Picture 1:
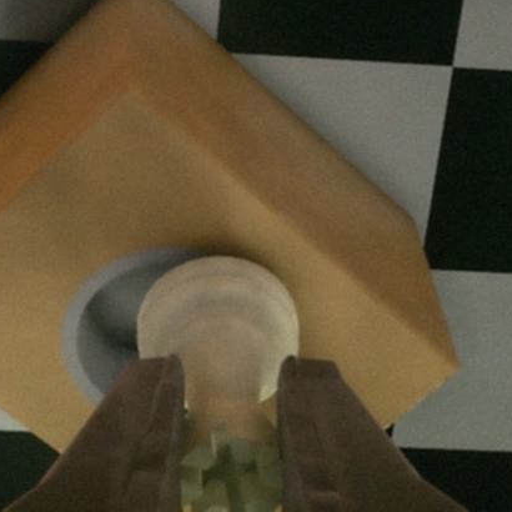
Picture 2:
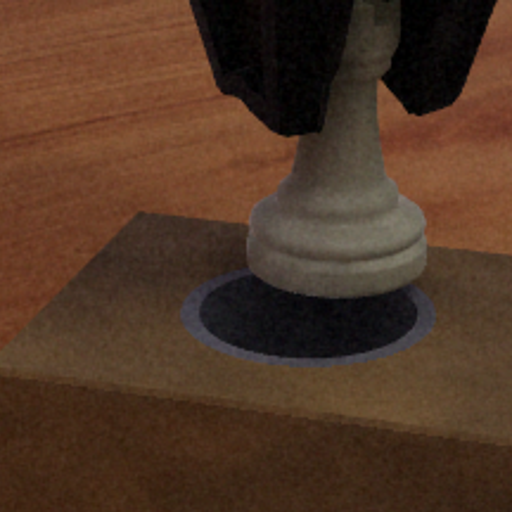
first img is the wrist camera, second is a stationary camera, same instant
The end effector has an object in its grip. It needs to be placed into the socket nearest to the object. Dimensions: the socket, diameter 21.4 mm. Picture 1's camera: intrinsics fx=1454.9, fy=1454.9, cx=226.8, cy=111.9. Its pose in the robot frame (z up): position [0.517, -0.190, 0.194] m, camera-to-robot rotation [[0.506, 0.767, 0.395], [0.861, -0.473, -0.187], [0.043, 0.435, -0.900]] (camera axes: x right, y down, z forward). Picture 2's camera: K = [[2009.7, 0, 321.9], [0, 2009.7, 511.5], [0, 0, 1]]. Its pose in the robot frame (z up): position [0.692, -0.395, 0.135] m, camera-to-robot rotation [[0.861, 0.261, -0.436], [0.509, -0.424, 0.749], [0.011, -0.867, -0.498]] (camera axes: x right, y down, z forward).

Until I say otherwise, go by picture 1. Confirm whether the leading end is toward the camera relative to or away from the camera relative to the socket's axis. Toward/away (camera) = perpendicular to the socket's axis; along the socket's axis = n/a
toward

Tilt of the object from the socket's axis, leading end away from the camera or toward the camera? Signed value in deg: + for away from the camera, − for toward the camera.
+0.1

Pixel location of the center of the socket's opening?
(169, 341)

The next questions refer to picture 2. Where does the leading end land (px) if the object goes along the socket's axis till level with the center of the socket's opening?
(336, 286)

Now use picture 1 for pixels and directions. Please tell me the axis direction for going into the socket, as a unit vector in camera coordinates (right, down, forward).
[-0.04, -0.43, 0.90]

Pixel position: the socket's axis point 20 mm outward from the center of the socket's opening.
(171, 453)

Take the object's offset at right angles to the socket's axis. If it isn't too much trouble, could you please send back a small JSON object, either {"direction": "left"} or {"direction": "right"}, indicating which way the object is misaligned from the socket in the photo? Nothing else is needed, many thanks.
{"direction": "right"}

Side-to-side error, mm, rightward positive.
5 mm

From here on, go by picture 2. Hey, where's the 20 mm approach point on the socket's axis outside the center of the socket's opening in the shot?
(309, 114)

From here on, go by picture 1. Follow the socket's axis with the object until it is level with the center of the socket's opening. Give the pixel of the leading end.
(216, 310)

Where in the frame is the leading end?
(217, 323)

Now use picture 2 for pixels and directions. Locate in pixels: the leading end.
(336, 263)

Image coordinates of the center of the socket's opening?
(308, 311)

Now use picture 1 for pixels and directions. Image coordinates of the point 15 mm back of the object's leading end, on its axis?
(223, 405)

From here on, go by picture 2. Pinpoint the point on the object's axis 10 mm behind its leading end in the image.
(338, 168)

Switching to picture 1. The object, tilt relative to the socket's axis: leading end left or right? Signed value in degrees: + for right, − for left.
-0.5

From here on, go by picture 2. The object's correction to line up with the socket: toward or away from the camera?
Toward

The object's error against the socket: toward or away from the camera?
Away

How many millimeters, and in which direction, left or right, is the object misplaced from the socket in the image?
3 mm, right

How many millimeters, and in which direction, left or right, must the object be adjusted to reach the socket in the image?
3 mm, left
